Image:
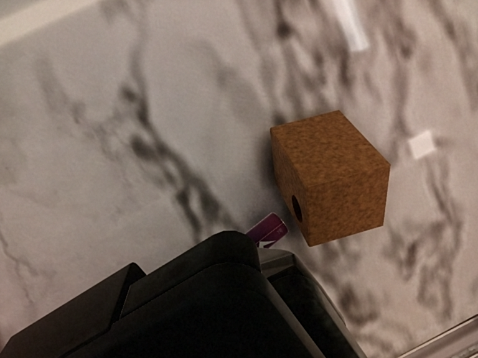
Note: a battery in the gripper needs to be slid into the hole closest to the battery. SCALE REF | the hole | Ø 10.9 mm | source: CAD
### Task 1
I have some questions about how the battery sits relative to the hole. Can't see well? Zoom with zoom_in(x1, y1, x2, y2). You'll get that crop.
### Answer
zoom_in(220, 170, 320, 270)
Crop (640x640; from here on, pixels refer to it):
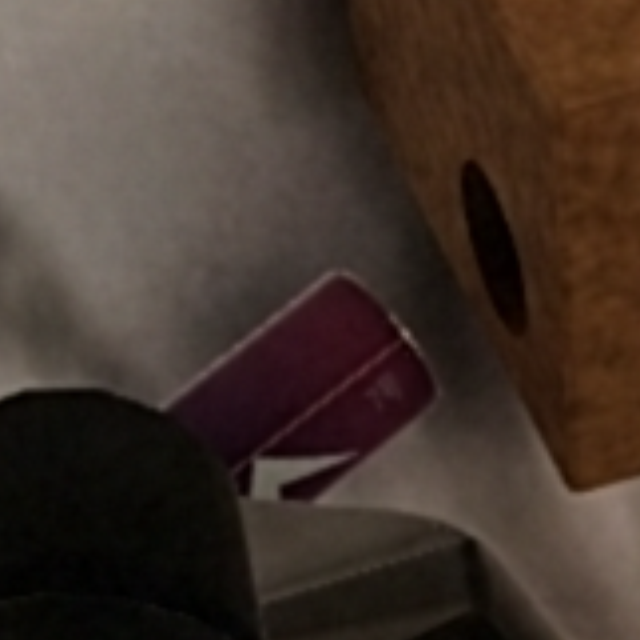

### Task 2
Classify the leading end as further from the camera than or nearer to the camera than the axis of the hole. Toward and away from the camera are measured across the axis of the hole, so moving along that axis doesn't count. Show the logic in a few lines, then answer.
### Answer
Leading end at (394, 329), hole at (493, 249)
Gap along the axis ≈ 5.5 mm
Pushed straight in, it lands at (479, 304)
Its miss has a component of 29.5 px further from the camera
Scale that way ≈ 3.58 px/mm
Offset = 29.5 / 3.58 = 8.2 mm
So: Further

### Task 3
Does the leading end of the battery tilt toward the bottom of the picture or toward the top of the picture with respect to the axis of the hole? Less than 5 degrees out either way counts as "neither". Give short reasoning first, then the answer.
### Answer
Leading end at (394, 329)
10 mm back along its center line: (267, 430)
If it were straight, that would be at (238, 373)
The difference has a component of 62.8 px toward the bottom of the picture
At about 16.64 px/mm, that's 62.8 / 16.64 = 3.8 mm
Its back end leans asin(3.8 / 10) = 22° that way, so its leading end points toward the top of the picture
So: Up

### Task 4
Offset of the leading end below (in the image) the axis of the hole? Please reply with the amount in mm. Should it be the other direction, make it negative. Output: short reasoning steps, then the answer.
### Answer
Leading end at (394, 329), hole at (493, 249)
Gap along the axis ≈ 5.5 mm
Pushed straight in, it lands at (479, 304)
Its miss has a component of 49.6 px toward the bottom of the picture
Scale that way ≈ 16.83 px/mm
Offset = 49.6 / 16.83 = 2.9 mm
So: 2.9
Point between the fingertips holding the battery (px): (51, 576)
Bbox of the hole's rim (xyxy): [461, 159, 527, 339]
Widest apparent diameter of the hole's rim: 188 px
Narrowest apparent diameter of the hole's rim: 41 px
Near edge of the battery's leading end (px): (408, 326)
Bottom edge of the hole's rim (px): (520, 339)
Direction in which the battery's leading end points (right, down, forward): [0.79, -0.60, 0.14]
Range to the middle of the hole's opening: 15.5 cm
